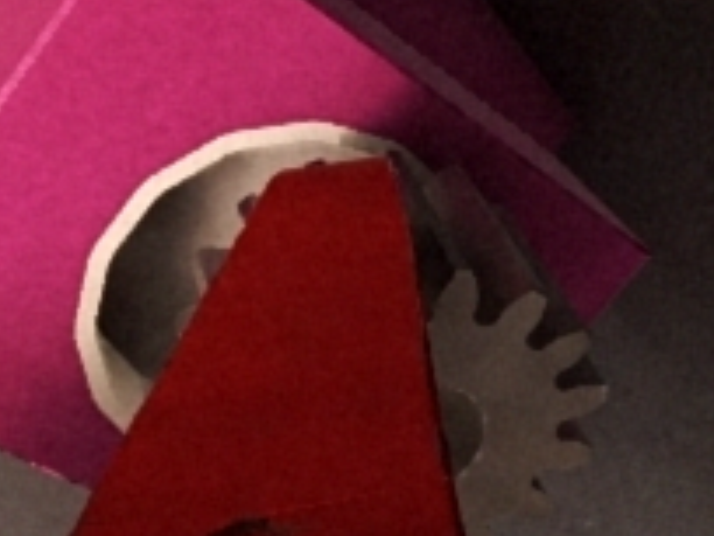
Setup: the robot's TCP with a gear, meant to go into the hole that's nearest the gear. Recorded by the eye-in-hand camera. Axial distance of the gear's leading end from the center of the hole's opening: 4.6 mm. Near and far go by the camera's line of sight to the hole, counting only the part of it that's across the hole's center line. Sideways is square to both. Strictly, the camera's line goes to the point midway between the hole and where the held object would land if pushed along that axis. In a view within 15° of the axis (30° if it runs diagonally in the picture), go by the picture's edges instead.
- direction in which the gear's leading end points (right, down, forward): [-0.25, -0.54, 0.80]
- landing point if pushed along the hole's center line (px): (342, 286)
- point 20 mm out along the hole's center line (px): (327, 407)
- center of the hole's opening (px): (285, 314)
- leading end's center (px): (353, 305)
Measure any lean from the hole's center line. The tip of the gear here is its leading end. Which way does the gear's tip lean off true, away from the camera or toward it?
Toward
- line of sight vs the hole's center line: 34°
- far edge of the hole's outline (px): (353, 443)
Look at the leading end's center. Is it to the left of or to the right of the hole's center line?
right
